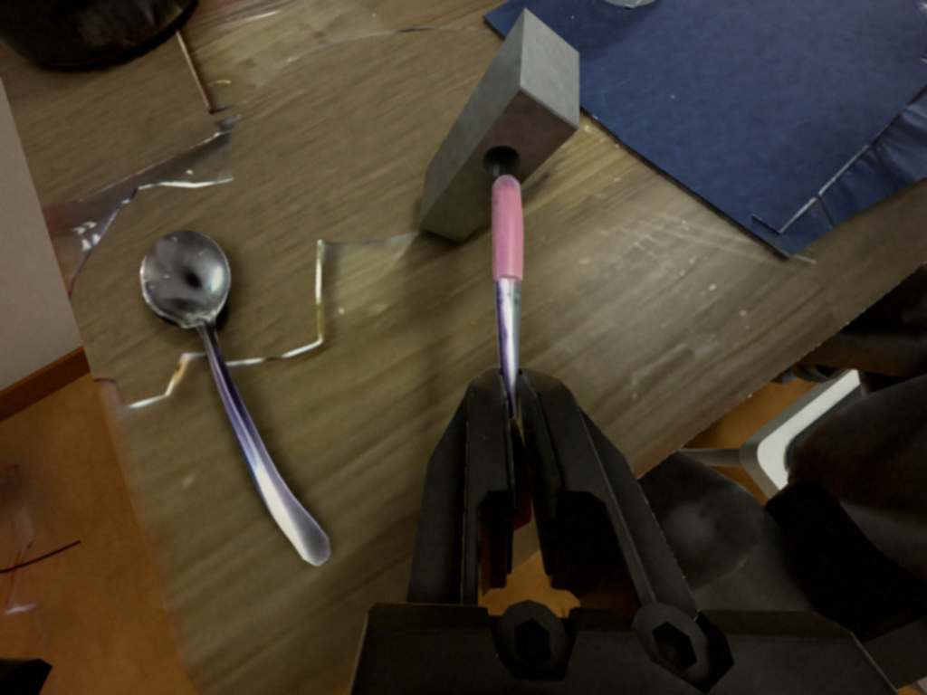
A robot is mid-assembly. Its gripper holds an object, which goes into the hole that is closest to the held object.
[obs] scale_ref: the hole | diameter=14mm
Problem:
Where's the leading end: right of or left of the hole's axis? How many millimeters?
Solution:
Right, 2.1 mm
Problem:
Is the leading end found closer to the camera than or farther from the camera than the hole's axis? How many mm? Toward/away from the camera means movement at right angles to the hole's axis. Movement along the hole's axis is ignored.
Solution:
Farther, 3.9 mm
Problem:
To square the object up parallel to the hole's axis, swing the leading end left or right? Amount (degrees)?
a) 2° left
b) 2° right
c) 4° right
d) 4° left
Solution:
c
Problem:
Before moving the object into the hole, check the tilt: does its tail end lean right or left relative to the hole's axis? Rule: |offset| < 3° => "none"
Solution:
Right
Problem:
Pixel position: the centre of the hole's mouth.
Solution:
(501, 161)
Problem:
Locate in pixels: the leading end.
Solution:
(505, 179)
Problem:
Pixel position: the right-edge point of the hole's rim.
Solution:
(520, 162)
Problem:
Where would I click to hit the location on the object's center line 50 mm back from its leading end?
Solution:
(507, 300)
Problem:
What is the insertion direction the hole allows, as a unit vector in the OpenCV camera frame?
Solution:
[0.09, -0.95, 0.29]
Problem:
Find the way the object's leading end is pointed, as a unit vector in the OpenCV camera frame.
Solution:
[0.03, -0.95, 0.30]
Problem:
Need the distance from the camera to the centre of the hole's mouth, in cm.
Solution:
14.5 cm
